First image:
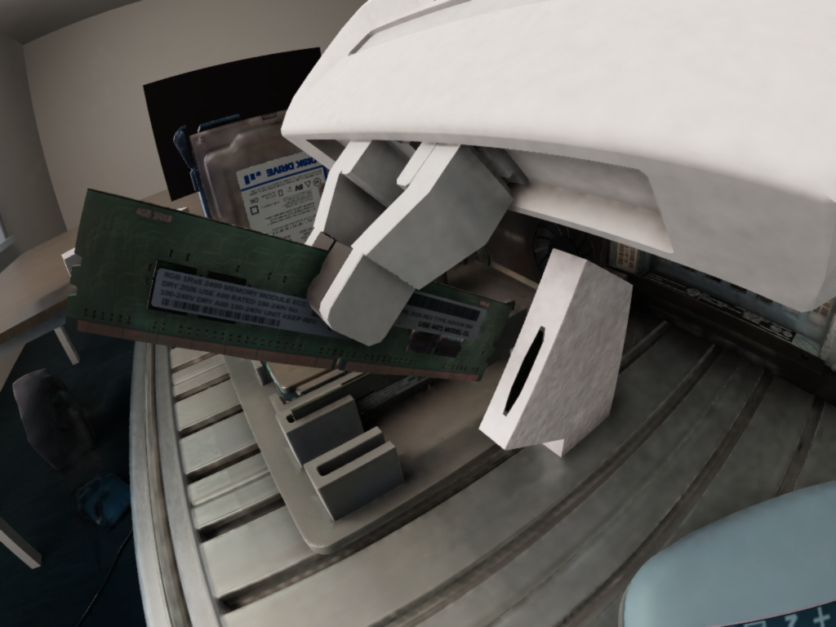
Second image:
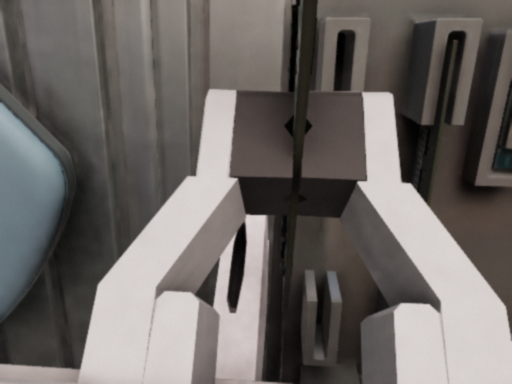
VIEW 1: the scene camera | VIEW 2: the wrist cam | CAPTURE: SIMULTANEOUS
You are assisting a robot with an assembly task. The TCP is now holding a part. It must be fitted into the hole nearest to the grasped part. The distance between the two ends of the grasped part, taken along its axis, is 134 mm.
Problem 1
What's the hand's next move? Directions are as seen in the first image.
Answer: Shift the part 9.3 mm down in the image and 13.4 mm toward the camera. Then slide it straight in.
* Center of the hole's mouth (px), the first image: x=523, y=372
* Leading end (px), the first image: x=495, y=343
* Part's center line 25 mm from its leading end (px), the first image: x=447, y=335
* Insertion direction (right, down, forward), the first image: [0.76, 0.13, 0.63]
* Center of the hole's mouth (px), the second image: x=238, y=262
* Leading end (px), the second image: x=285, y=273
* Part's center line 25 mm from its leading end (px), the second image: x=288, y=234
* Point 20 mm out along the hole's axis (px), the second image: x=233, y=229
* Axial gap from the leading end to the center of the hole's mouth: 1.0 mm
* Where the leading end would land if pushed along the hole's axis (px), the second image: x=285, y=274
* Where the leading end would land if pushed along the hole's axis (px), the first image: x=497, y=344
